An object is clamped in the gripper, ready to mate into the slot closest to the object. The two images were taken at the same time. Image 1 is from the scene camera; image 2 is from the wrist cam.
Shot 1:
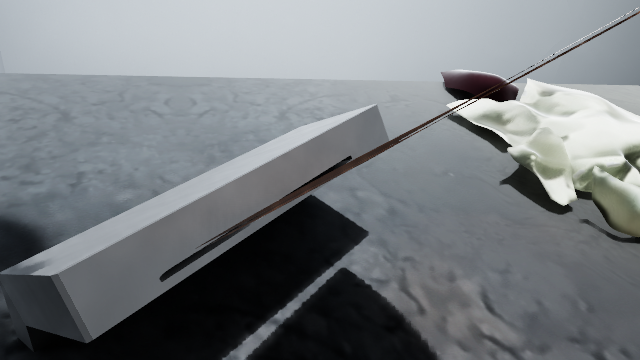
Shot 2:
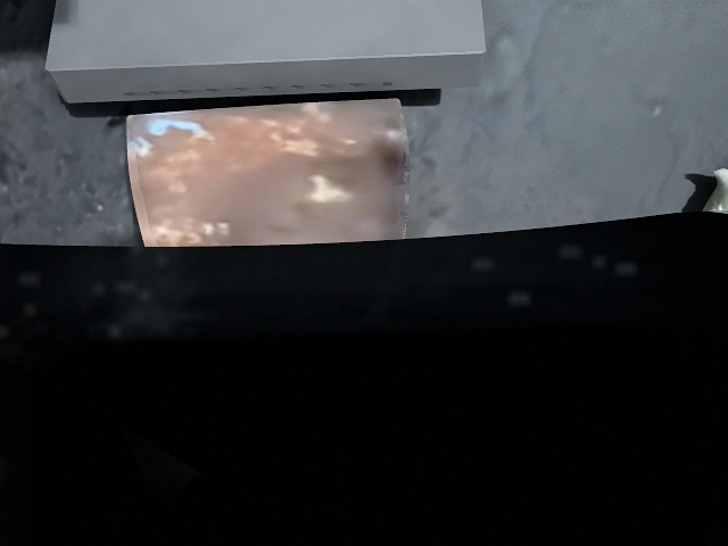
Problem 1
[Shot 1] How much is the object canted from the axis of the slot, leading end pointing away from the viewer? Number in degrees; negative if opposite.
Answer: -1
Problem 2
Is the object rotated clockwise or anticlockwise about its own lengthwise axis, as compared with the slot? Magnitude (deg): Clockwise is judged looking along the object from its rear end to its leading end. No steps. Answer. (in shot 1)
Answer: 5° clockwise
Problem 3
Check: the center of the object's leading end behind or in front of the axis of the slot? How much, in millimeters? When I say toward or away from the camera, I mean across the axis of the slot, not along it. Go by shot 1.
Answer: 2 mm behind
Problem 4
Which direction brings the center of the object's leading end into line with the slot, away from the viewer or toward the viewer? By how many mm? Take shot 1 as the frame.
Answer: 2 mm toward
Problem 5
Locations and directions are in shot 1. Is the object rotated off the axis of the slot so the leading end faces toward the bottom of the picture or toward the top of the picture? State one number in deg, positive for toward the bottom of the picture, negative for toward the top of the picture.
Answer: 14
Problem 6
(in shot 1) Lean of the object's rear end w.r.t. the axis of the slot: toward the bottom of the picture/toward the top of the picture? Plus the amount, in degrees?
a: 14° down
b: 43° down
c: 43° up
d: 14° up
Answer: d
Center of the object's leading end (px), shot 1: (297, 196)
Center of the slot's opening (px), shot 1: (275, 205)
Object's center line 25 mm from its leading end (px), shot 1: (364, 160)
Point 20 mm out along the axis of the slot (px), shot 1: (328, 197)
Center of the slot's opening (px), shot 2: (257, 89)
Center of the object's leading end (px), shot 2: (265, 106)
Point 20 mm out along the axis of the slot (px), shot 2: (254, 148)
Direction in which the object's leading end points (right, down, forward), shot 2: [-0.11, -0.79, 0.60]
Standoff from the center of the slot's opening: 6 mm
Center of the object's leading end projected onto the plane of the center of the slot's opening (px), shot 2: (266, 87)
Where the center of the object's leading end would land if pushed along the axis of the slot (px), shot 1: (281, 199)
